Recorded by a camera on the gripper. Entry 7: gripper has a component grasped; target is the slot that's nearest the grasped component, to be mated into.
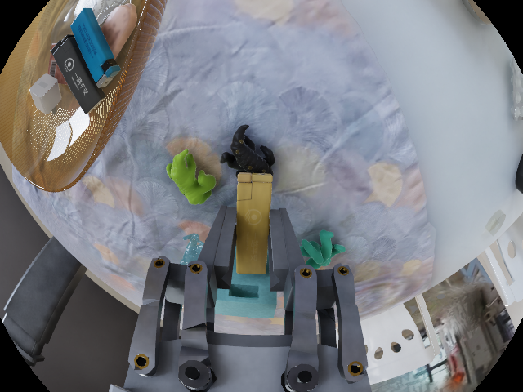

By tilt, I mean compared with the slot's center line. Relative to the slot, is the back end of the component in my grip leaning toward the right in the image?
Yes
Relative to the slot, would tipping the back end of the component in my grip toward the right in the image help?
No
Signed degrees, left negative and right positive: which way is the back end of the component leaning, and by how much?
+2°
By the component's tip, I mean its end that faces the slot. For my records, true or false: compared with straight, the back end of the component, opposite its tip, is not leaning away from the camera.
False
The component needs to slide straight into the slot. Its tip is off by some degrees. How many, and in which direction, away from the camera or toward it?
20 degrees, toward the camera.
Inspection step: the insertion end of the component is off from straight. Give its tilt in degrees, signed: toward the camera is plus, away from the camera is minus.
20°
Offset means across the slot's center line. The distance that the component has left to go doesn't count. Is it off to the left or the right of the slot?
right
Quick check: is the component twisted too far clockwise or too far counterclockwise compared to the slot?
counterclockwise
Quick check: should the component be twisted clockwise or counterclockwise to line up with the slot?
clockwise
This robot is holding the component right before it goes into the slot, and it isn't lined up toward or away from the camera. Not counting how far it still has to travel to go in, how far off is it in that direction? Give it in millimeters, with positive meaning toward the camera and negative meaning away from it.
-14.9 mm
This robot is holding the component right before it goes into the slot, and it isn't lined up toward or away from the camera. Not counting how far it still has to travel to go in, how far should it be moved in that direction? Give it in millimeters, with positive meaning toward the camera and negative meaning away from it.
+14.9 mm
